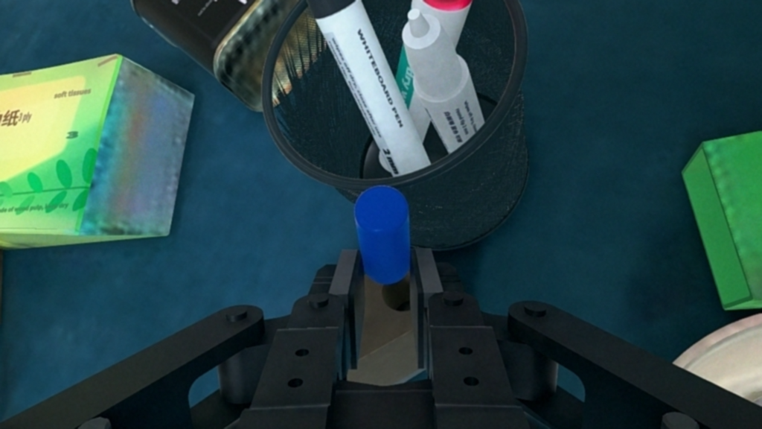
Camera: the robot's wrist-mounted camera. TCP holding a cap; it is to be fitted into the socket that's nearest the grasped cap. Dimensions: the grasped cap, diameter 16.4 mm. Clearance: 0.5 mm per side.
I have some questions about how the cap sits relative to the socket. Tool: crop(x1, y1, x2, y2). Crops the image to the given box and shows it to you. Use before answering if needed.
crop(300, 120, 520, 340)
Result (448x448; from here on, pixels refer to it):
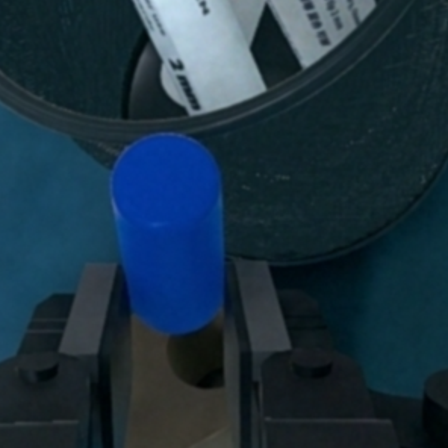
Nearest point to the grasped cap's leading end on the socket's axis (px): (185, 273)
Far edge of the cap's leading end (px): (162, 244)

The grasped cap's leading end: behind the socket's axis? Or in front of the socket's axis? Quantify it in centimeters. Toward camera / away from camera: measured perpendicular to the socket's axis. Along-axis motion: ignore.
In front, 0.19 cm

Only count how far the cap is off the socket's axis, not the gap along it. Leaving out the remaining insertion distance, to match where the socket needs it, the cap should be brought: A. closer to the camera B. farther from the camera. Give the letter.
B
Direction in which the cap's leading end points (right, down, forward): [0.04, 0.42, 0.91]
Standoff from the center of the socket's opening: 2.65 cm
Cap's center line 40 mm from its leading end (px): (165, 185)
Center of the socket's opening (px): (211, 347)

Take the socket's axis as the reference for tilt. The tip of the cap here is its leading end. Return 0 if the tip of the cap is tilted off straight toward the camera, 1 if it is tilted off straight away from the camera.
1

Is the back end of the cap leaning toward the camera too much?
Yes

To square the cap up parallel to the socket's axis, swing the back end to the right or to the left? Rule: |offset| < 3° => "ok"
Left
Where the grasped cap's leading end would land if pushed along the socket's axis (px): (202, 359)
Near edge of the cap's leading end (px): (190, 332)
